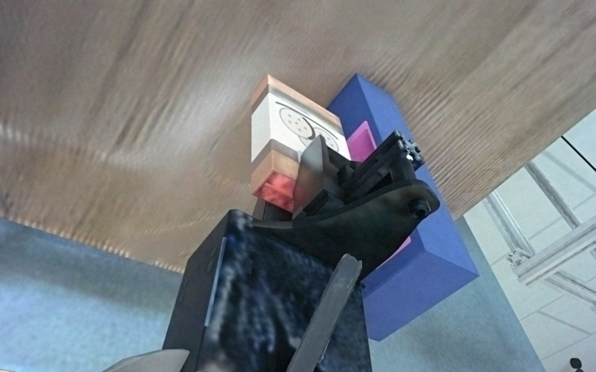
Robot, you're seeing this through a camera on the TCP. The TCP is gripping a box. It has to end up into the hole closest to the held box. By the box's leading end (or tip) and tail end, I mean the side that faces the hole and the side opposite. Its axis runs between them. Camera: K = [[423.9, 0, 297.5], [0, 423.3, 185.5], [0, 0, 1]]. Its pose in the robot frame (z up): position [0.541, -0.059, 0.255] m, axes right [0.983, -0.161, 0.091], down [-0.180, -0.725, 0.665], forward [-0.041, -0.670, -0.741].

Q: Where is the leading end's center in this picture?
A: x=341, y=169
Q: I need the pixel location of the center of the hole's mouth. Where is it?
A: x=370, y=185
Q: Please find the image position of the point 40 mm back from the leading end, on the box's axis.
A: x=272, y=132
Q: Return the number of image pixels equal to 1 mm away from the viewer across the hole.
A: 1.1
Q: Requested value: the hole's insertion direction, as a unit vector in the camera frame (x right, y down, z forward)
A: [0.81, 0.38, 0.44]
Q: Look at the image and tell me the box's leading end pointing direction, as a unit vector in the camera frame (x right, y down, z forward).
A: [0.80, 0.40, 0.44]
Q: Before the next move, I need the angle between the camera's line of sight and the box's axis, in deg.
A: 60°
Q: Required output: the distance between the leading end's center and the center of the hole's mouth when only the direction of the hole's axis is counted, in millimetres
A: 21 mm
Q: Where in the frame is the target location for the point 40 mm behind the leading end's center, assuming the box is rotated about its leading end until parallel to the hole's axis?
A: x=272, y=133
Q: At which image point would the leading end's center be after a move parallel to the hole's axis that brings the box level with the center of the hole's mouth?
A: x=372, y=186
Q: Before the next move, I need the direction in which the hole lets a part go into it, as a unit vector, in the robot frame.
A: [0.71, -0.71, 0.00]
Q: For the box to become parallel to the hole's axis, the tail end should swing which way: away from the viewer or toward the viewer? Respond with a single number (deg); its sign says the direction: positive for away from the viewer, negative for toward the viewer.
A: 0
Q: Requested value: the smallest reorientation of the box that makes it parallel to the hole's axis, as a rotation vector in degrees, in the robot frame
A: [0, 0, 1]
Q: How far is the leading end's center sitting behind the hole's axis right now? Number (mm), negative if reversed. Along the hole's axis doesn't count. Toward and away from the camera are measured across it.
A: -2
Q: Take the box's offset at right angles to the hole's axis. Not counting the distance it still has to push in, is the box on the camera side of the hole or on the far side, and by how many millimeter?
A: On the camera side, 2 mm.
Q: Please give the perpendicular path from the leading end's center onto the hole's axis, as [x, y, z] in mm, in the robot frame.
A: [-0.8, -0.9, -2.0]
